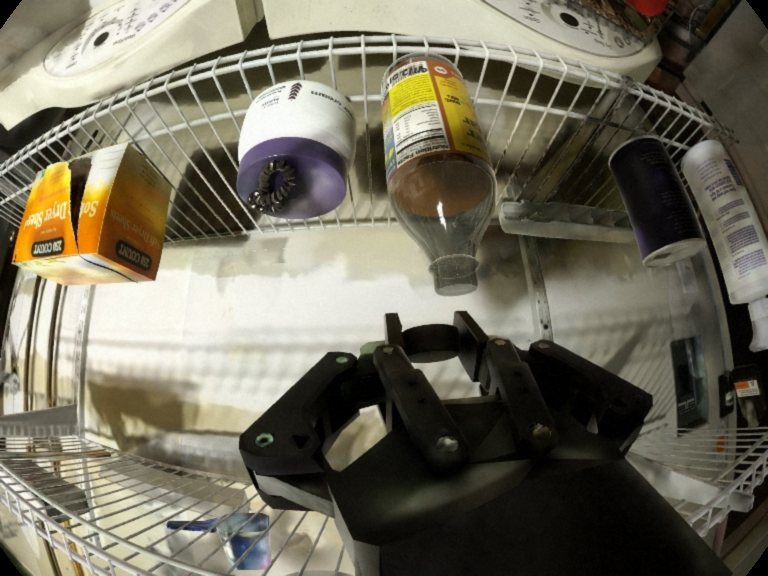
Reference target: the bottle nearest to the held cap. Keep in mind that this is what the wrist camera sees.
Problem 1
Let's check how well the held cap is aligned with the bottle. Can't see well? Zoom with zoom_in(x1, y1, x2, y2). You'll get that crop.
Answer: zoom_in(340, 210, 520, 390)
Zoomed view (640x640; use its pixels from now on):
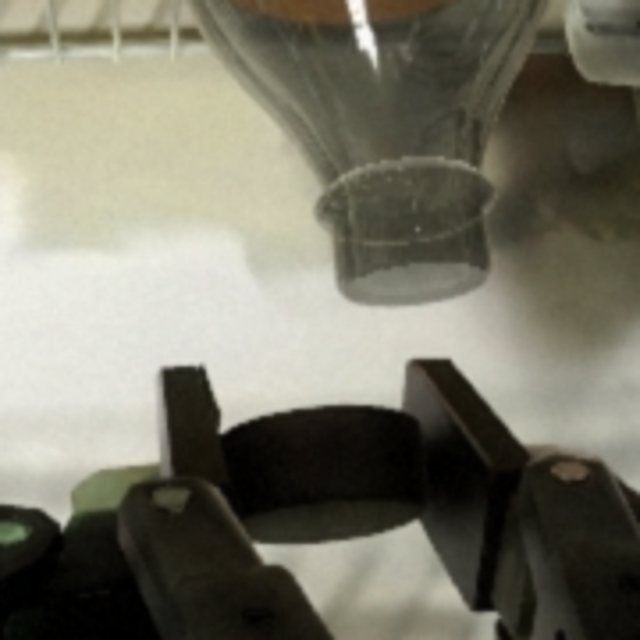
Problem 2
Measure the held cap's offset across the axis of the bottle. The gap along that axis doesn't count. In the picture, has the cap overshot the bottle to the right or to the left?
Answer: It has overshot to the left.
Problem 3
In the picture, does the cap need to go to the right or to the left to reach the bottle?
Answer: It needs to go to the right.
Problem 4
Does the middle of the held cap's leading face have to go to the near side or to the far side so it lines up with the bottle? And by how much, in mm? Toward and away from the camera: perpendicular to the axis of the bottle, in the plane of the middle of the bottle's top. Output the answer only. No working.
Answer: Far side, 8 mm
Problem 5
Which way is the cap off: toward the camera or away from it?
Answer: Toward the camera, 8 mm.
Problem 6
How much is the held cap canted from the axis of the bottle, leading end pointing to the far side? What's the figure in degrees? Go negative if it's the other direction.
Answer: 6.9
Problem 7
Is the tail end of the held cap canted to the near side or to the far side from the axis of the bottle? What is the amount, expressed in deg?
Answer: Near side, 6.9 degrees
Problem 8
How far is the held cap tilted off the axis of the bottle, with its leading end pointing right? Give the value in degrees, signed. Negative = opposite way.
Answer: -2.2
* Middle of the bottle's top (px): (414, 287)
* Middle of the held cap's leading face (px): (317, 438)
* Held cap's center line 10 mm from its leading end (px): (323, 505)
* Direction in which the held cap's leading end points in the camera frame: [-0.05, -0.90, 0.43]
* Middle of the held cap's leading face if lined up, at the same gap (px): (428, 437)
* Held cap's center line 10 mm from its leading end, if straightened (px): (321, 506)
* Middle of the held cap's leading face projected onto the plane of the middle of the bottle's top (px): (306, 280)
